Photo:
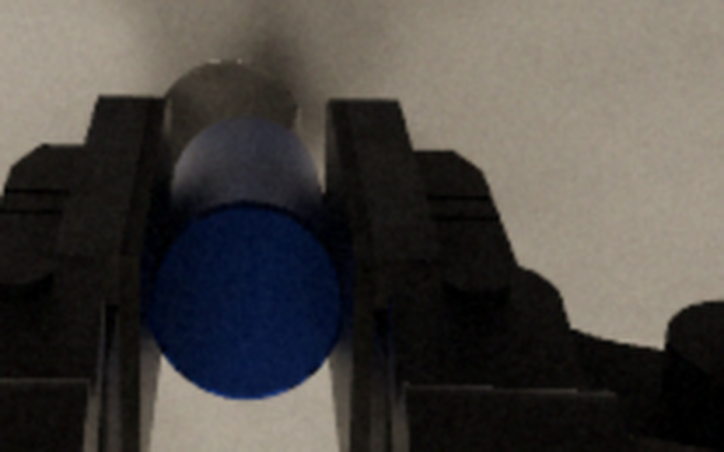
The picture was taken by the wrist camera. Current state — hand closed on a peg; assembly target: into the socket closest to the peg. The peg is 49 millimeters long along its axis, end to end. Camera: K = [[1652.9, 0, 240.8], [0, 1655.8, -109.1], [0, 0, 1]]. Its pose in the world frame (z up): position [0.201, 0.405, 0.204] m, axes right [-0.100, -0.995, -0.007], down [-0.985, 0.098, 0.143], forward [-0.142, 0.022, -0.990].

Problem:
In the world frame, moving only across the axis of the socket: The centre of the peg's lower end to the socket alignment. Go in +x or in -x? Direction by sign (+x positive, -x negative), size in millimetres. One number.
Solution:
4.2
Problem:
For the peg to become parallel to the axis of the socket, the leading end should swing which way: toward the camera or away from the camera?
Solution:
toward
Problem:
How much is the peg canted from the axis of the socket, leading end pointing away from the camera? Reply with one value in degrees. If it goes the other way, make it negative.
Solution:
8
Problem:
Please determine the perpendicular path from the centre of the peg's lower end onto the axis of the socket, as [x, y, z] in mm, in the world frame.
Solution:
[4.2, 1.7, 0.0]
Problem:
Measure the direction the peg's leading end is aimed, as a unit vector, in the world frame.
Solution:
[-0.13, 0.02, -0.99]
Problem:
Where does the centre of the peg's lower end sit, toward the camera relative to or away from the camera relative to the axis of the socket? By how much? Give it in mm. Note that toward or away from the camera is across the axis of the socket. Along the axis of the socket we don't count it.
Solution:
away, 4.0 mm
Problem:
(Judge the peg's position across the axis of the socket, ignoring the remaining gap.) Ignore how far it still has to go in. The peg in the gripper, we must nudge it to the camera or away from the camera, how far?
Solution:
To the camera, 4.0 mm.
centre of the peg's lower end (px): (246, 188)
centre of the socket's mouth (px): (228, 132)
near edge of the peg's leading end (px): (248, 115)
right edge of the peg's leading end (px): (319, 190)
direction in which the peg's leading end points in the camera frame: [0.00, -0.01, 1.00]
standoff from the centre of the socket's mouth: 7.8 mm
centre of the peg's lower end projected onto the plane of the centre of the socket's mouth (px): (246, 166)
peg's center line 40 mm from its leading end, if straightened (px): (243, 337)
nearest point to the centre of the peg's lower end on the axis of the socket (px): (226, 152)
